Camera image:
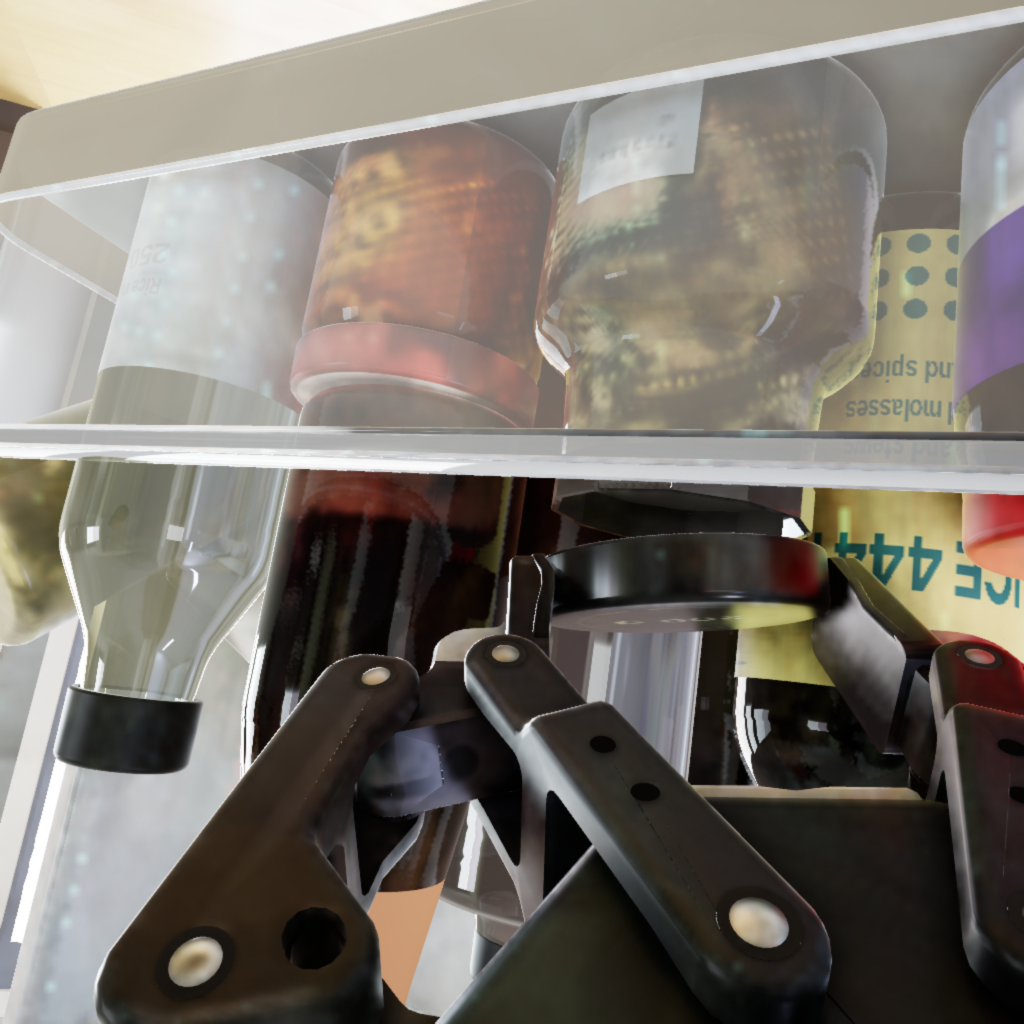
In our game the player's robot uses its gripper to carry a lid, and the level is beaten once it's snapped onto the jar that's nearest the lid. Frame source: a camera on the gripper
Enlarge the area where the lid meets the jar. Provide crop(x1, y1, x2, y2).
crop(450, 290, 890, 730)
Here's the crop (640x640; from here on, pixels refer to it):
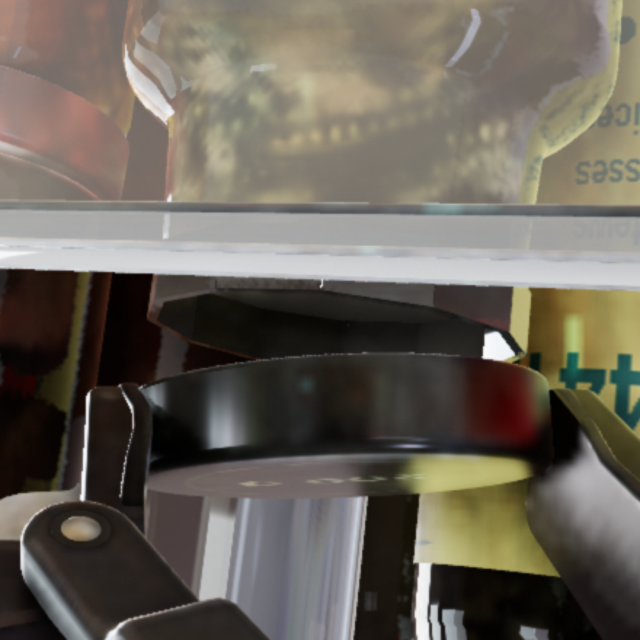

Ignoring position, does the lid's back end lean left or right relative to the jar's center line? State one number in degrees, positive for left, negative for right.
-10

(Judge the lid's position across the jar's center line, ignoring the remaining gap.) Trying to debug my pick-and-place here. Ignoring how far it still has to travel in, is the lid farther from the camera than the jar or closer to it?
Farther

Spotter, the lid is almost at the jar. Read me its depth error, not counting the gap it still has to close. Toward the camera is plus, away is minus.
-4.3 mm

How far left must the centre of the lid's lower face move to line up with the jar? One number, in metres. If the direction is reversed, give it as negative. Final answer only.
0.0010

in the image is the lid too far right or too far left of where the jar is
too far right

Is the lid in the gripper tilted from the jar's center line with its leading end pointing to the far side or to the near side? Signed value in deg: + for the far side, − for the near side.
1

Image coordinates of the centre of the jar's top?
x=328, y=338

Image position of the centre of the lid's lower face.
x=328, y=396

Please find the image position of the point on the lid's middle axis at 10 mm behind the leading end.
x=332, y=465

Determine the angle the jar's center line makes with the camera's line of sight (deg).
78°

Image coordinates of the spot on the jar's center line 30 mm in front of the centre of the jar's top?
x=302, y=552

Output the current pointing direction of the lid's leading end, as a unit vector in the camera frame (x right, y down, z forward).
[-0.01, -0.97, 0.24]

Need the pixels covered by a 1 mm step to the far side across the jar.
1.5

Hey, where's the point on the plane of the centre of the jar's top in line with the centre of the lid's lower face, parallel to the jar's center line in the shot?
x=334, y=345
